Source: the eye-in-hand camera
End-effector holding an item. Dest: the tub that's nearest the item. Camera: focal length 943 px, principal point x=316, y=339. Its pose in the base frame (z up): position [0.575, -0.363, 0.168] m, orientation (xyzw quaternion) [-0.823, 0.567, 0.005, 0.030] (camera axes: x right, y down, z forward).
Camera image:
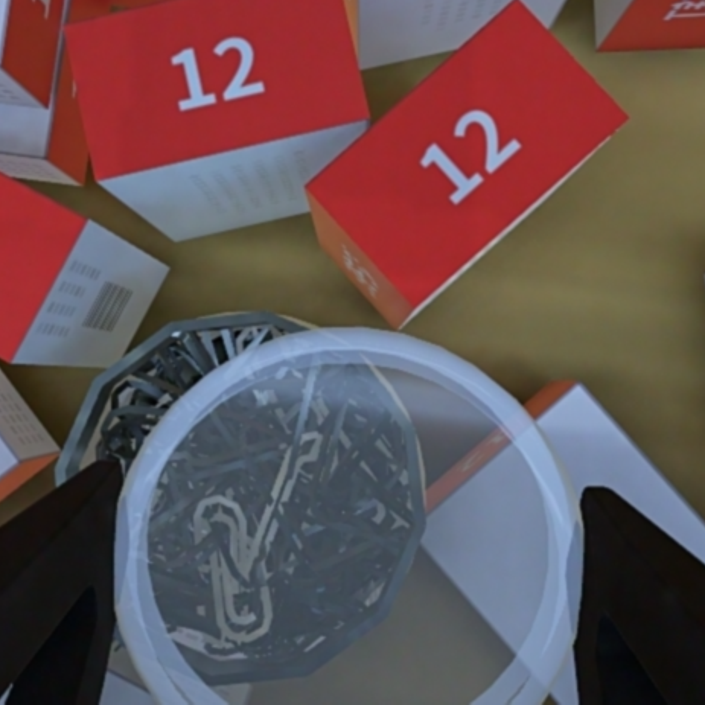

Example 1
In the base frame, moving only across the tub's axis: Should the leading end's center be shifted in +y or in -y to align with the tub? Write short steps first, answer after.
Move right ≈ -14.2 mm, along [0.36, -0.93, 0.00]
Move down in the image ≈ -5.7 mm, along [-0.93, -0.36, 0.00]
y: -14.2 × -0.93 + -5.7 × -0.36 = 15.3 mm
So: +y
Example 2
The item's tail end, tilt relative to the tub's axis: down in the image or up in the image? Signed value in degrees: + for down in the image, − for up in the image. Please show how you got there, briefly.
Leading end at x=346, y=549
10 mm back along its center line: x=346, y=576
If it were straight, that would be at x=345, y=565
The difference has a component of 10.8 px down in the image
At about 8.89 px/mm, that's 10.8 / 8.89 = 1.2 mm
Its tail end leans asin(1.2 / 10) = 7° that way, so its leading end points up in the image
So: 7
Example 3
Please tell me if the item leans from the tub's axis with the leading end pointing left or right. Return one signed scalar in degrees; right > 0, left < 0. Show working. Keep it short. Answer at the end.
Leading end at x=346, y=549
10 mm back along its center line: x=346, y=576
If it were straight, that would be at x=345, y=565
The difference has a component of 0.5 px right
At about 8.81 px/mm, that's 0.5 / 8.81 = 0.1 mm
Its tail end leans asin(0.1 / 10) = 1° that way, so its leading end points left
So: -1
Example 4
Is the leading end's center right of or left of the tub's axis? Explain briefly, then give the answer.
Leading end at x=346, y=549, tub at x=238, y=497
Gap along the axis ≈ 5.7 mm
Pushed straight on, it lands at x=346, y=542
Its miss has a component of 108.3 px right
Scale that way ≈ 7.64 px/mm
Offset = 108.3 / 7.64 = 14.2 mm
So: Right
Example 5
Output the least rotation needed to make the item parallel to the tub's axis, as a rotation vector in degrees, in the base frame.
[-3, 6, 0]
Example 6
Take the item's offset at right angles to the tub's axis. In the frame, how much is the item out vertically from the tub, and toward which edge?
5.7 mm, toward the bottom edge
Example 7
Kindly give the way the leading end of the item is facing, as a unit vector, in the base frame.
[0.11, 0.05, -0.99]
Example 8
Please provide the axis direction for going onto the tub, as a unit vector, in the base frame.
[0.00, 0.00, -1.00]
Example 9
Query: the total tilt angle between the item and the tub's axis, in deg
7°
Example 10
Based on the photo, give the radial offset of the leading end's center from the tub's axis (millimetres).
15.3 mm
